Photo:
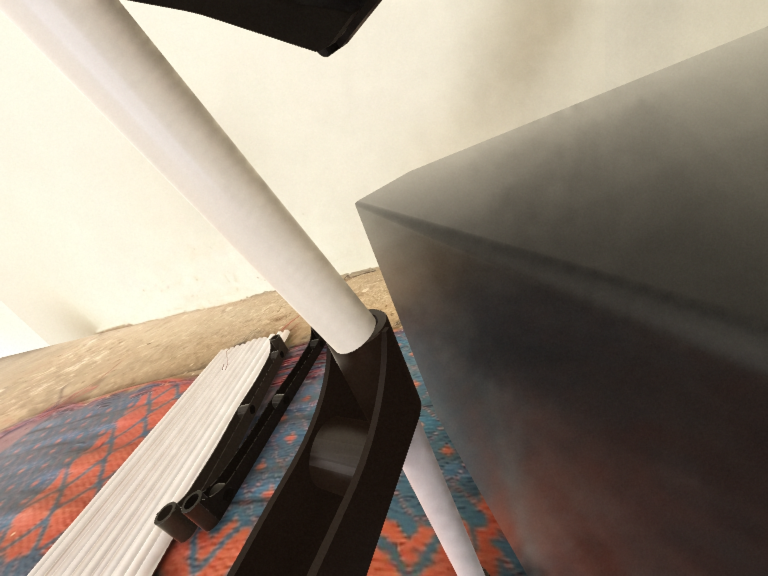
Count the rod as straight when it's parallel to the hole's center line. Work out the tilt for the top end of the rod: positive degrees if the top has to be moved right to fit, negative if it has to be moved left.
+13°
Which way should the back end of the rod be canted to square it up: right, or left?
It should be canted right.
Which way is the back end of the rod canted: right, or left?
It's canted left.
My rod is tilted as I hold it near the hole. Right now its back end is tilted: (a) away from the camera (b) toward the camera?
b
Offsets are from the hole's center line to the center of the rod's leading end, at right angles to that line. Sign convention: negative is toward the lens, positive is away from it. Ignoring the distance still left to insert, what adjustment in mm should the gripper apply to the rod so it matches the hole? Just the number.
7.4
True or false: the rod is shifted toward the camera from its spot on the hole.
True
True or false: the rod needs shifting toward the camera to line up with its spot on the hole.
False
